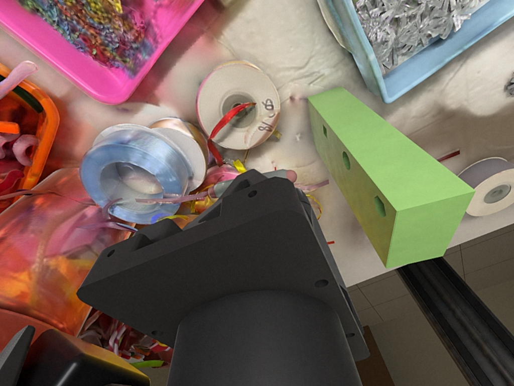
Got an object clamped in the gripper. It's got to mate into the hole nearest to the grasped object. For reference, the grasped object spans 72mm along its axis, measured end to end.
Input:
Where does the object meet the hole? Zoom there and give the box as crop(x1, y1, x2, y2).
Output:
crop(260, 110, 360, 210)
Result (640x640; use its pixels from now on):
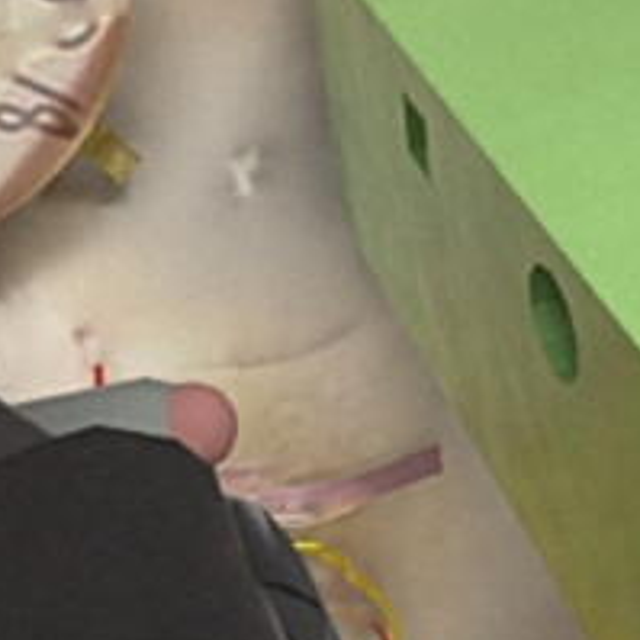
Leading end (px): (234, 419)
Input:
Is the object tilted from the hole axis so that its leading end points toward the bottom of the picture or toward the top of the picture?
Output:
Down
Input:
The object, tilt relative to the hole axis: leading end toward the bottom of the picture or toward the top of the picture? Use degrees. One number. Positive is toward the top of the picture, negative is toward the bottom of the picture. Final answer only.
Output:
-5
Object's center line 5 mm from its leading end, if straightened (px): (185, 433)
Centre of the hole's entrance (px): (552, 324)
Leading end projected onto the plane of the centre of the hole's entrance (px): (565, 323)
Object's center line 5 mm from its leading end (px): (187, 428)
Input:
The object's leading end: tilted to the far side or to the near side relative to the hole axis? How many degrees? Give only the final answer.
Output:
22 degrees to the near side
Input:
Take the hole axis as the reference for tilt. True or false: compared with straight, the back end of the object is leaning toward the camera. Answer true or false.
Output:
false
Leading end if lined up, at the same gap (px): (230, 417)
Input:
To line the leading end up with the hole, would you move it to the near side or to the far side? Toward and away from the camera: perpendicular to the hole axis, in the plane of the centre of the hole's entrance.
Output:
Far side
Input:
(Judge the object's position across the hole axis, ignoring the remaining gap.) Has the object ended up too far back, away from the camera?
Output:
No
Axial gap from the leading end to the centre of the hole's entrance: 32.8 mm
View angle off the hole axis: 74 degrees
